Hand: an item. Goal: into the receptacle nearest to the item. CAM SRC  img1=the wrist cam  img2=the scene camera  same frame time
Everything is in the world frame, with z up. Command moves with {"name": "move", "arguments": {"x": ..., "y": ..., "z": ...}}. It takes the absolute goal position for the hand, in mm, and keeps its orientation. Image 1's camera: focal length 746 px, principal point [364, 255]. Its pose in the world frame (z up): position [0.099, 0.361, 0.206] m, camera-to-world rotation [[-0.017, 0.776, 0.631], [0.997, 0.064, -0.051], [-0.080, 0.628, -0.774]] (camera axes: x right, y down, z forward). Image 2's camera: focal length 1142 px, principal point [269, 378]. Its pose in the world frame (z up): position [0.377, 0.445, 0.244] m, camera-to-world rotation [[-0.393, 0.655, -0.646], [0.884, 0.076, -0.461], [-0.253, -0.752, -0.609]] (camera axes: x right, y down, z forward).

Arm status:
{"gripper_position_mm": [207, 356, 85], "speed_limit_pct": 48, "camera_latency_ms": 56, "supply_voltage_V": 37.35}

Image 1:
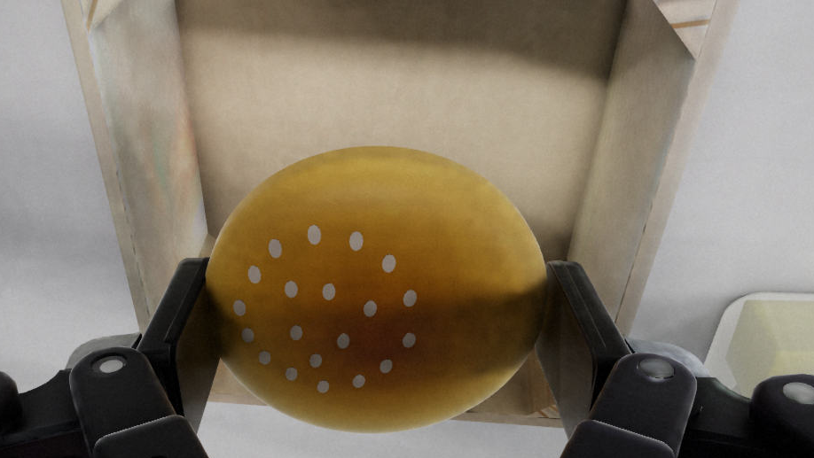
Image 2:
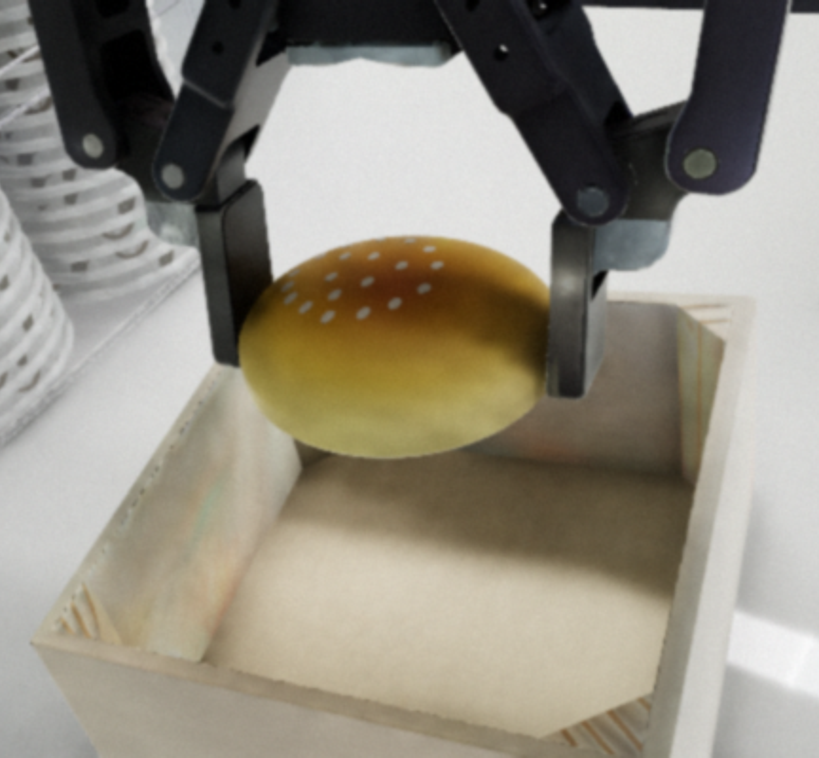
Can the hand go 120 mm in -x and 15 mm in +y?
{"name": "move", "arguments": {"x": 87, "y": 371, "z": 85}}
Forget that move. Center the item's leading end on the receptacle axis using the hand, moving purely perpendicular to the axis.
{"name": "move", "arguments": {"x": 213, "y": 355, "z": 85}}
